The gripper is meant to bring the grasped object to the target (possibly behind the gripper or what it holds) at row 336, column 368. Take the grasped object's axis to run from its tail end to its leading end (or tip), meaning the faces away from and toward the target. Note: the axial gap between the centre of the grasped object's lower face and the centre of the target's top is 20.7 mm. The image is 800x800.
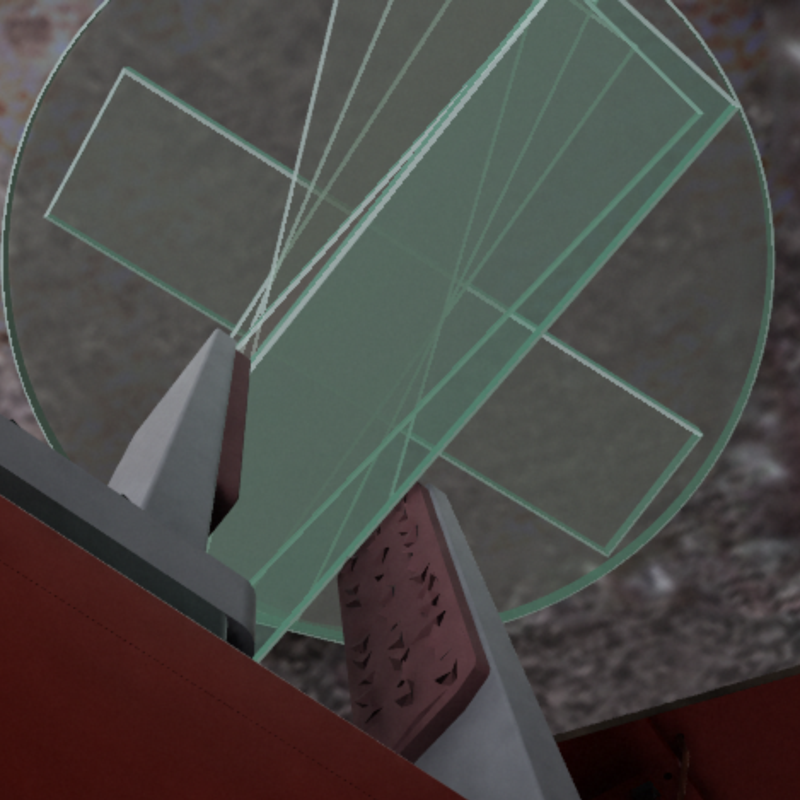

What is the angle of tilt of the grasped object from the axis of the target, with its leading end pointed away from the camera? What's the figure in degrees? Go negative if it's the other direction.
0
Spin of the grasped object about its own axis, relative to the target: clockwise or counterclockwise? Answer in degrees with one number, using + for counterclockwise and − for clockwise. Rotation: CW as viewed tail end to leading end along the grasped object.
2
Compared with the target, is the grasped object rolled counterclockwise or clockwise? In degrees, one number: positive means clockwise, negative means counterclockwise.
-2
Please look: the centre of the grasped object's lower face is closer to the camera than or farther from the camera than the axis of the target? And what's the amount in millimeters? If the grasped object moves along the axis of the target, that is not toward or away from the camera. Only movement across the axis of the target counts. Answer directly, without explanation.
0.2 mm farther
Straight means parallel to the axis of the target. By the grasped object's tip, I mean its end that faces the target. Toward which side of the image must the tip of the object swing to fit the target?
Right
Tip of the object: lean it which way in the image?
Right
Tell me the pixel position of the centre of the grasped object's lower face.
(366, 376)
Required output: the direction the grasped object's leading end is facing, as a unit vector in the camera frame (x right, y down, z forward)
[-0.05, -0.33, 0.94]
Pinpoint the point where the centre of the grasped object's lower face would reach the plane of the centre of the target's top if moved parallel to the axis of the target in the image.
(369, 338)
